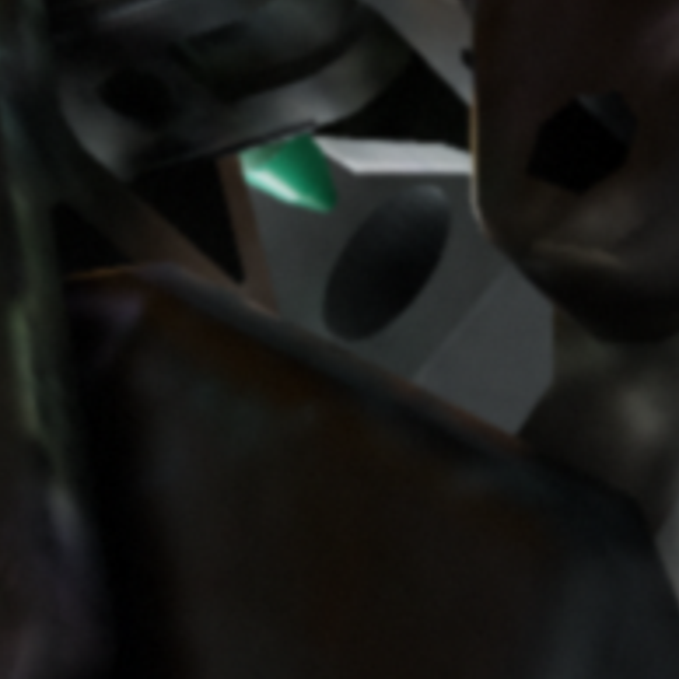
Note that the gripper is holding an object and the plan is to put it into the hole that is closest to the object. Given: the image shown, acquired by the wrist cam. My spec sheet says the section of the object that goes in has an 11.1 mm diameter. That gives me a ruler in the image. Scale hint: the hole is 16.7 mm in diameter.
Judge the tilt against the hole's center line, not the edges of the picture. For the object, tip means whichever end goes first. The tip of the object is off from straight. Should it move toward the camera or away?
toward
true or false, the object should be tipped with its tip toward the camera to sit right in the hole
true
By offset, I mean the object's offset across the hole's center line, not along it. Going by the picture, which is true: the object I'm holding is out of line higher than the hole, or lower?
higher
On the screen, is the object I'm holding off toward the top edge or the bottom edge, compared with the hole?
top
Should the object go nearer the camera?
Yes
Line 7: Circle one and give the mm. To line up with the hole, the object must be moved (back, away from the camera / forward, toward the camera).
Forward, toward the camera, 9.6 mm
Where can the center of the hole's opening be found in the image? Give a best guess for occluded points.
(385,262)
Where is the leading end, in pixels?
(330,203)
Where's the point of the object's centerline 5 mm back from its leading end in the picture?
(300,174)
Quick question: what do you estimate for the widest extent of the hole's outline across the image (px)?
181
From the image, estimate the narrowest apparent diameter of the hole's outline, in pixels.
89
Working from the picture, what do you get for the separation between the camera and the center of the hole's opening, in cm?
22.3 cm
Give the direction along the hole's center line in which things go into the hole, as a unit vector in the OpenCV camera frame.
[0.74, 0.56, 0.38]
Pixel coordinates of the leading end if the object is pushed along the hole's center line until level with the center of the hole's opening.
(354,221)
